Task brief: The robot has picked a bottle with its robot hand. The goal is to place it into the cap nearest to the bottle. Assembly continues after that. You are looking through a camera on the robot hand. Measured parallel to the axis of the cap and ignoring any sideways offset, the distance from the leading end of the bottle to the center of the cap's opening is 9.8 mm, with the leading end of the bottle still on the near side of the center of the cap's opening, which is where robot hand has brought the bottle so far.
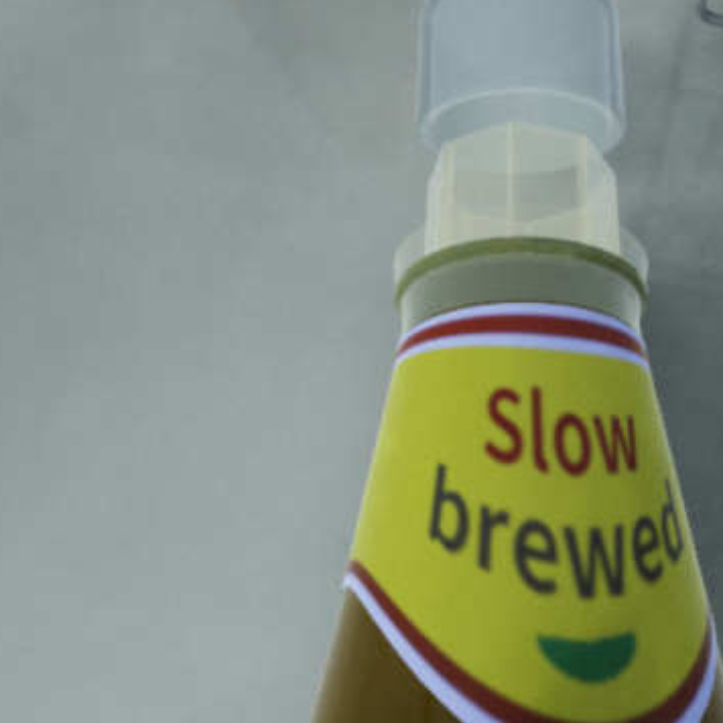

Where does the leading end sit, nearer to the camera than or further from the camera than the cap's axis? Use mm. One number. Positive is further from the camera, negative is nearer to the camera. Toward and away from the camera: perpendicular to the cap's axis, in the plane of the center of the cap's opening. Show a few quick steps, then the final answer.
Leading end at [520, 178], cap at [520, 135]
Gap along the axis ≈ 9.8 mm
Pushed straight in, it lands at [520, 115]
Its miss has a component of 19.8 px nearer to the camera
Scale that way ≈ 2.9 px/mm
Offset = 19.8 / 2.9 = 6.8 mm
So: -6.8
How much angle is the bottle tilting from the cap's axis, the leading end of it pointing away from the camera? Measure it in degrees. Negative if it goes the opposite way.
13
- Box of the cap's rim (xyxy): [430, 92, 612, 169]
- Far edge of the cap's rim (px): [520, 170]
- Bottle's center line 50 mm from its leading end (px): [523, 545]
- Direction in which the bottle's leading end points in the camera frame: [-0.01, -0.87, 0.49]
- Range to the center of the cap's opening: 13.2 cm
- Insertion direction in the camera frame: [-0.01, -0.96, 0.29]
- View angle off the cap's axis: 65 degrees
